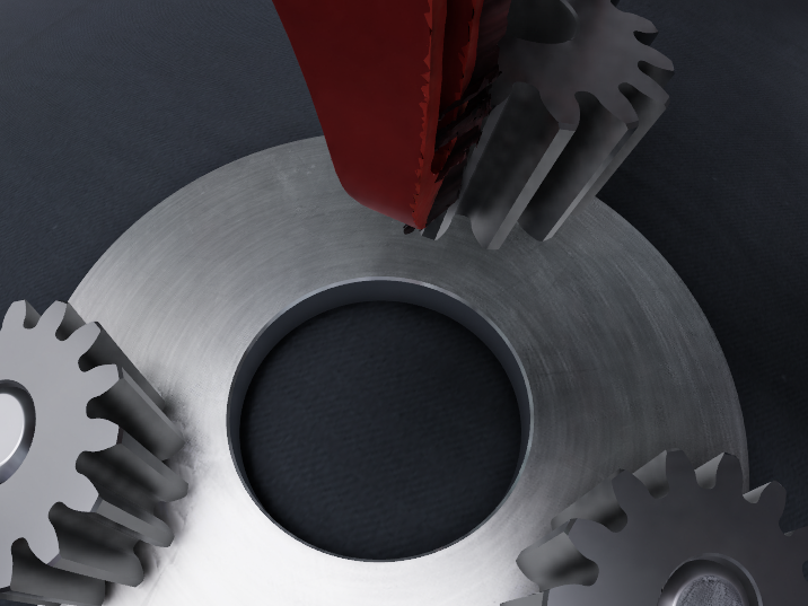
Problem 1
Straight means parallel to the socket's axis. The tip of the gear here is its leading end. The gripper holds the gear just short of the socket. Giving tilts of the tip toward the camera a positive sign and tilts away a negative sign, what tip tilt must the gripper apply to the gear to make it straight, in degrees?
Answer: +7°
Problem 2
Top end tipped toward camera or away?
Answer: toward
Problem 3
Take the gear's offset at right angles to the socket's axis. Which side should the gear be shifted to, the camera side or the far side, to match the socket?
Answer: The camera side, 33.5 mm.
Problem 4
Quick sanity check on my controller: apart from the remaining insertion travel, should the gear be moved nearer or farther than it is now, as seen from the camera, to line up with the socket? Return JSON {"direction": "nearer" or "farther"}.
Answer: {"direction": "nearer"}
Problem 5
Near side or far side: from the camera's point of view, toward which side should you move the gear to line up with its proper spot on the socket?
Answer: Near side
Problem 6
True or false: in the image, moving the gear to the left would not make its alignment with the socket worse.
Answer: True
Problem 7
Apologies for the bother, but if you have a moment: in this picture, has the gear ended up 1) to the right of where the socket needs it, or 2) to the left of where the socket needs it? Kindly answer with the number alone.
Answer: 1
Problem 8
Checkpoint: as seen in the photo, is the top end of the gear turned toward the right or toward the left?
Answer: right
